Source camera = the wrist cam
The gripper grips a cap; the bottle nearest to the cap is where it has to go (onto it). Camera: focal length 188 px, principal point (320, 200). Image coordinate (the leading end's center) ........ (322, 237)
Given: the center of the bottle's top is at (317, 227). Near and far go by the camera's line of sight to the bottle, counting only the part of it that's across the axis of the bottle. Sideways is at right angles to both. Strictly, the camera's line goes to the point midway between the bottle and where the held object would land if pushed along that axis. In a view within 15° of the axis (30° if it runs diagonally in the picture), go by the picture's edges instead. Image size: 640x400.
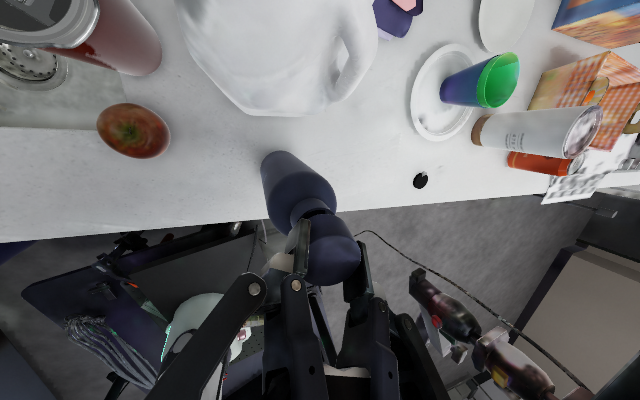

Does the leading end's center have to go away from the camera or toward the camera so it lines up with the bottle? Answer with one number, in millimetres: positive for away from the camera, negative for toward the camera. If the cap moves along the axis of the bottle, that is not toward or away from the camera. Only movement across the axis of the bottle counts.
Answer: -1.6

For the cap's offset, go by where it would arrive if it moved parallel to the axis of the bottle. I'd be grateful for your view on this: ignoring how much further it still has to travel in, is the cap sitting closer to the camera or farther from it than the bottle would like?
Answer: farther

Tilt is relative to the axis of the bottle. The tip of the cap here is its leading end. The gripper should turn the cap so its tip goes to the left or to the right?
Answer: So the tip goes to the left.

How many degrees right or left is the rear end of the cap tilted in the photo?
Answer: 9° left.
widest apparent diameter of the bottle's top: 45 px
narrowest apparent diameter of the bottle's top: 36 px
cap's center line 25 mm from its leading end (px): (329, 260)
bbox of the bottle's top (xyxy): [295, 207, 337, 246]
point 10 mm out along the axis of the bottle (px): (320, 234)
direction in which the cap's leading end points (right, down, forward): [-0.18, -0.41, 0.90]
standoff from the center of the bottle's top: 12.3 mm
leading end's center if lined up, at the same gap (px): (321, 235)
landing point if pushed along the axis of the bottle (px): (317, 229)
